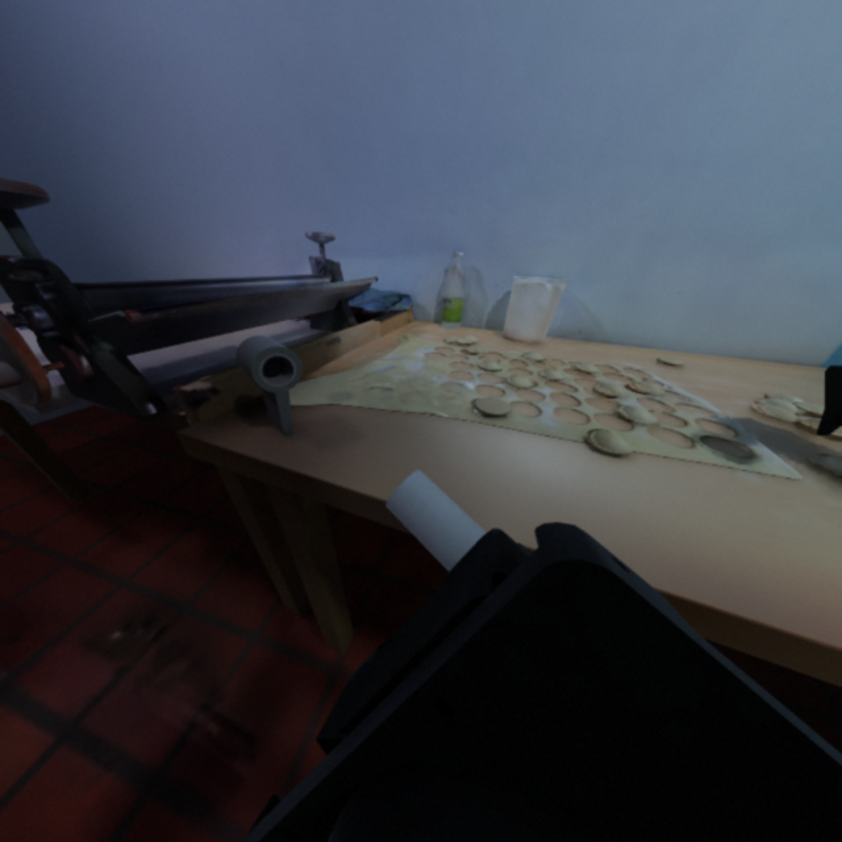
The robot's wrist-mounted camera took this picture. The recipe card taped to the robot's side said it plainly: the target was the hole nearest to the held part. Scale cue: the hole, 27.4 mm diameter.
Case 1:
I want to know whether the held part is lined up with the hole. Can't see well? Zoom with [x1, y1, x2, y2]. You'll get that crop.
[120, 180, 470, 530]
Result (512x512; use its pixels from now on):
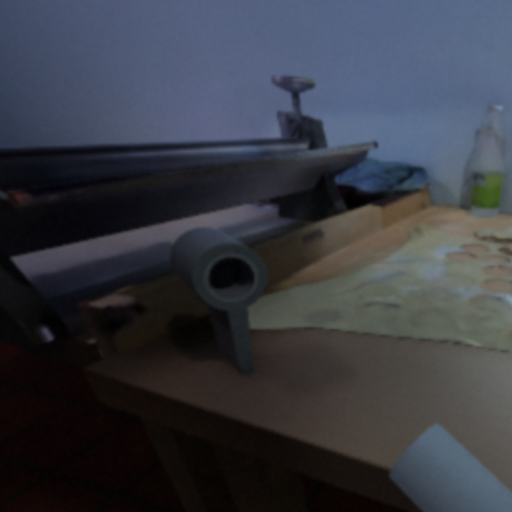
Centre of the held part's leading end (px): (414, 449)
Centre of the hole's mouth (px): (232, 278)
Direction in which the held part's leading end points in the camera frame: [-0.73, -0.63, 0.27]
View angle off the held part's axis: 81.2°
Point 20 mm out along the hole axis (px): (244, 287)

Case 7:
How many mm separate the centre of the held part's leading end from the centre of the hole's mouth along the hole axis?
Unclear at this size: probably 169 to 199 mm. A closer look would settle it.
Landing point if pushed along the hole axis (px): (218, 286)

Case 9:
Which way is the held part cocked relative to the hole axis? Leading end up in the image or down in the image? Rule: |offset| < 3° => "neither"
Up

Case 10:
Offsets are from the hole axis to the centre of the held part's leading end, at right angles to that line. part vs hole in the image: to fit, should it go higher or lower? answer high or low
high

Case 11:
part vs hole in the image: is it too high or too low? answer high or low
low
